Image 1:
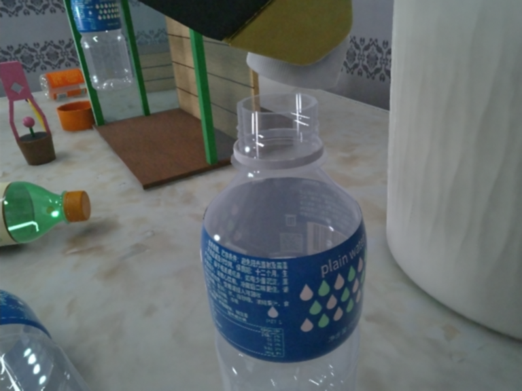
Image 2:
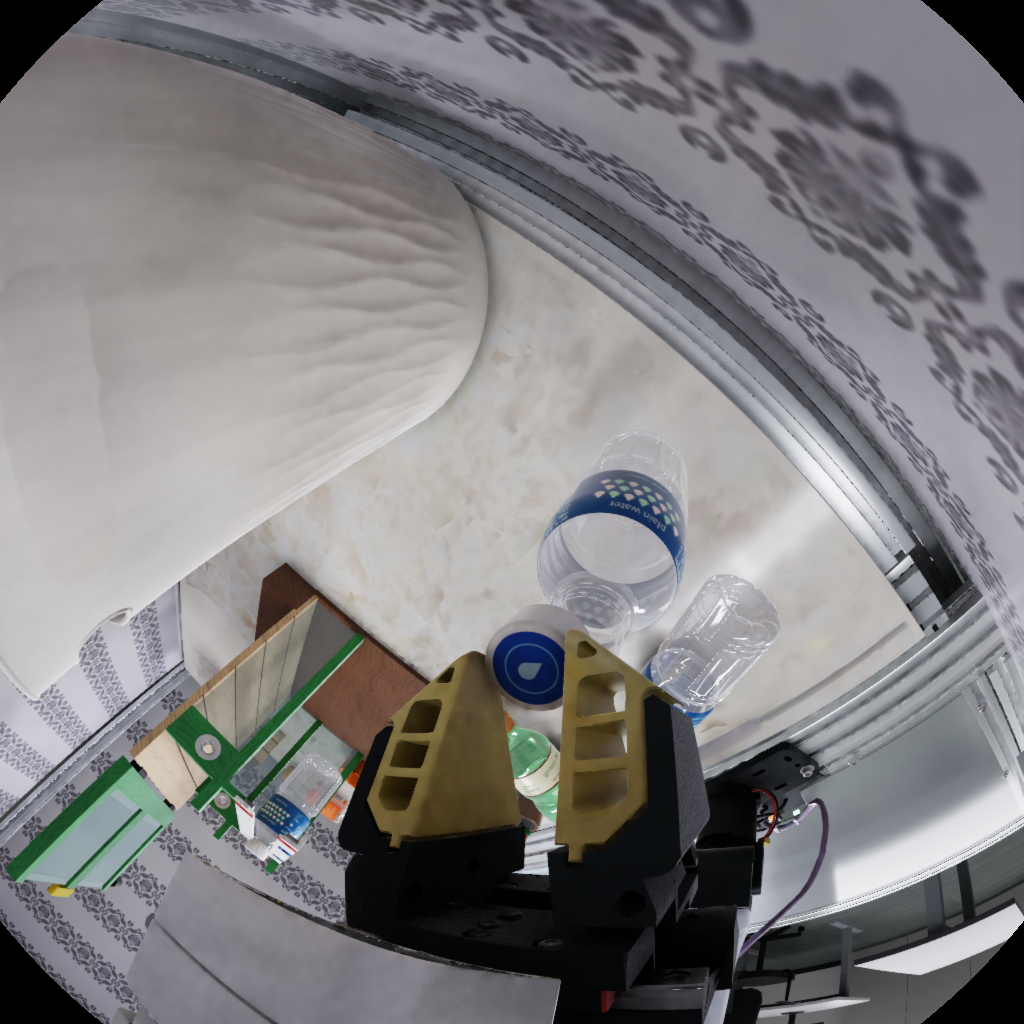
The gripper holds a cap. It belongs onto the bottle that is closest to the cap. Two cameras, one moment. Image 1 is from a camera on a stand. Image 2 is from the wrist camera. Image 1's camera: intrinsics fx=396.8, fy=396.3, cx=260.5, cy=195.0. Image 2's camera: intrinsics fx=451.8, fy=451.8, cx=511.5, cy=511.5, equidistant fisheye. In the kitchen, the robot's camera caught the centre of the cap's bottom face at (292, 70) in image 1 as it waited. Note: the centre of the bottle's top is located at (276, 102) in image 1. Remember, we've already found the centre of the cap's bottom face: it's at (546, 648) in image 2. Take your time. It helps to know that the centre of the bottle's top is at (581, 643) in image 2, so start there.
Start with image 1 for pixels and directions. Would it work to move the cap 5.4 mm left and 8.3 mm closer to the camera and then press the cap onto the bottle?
No. Swing the cap's rear end 16° left and 6° farther from the camera, pivoting on its leading end. Then make that move, and slide it straight on.
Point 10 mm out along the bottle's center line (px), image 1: (275, 70)
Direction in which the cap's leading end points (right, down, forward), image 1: [-0.20, 0.80, 0.56]
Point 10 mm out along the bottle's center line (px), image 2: (574, 663)
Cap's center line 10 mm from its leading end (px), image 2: (536, 661)
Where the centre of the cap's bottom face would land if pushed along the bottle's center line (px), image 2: (553, 633)
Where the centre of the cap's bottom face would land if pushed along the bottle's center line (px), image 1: (292, 95)
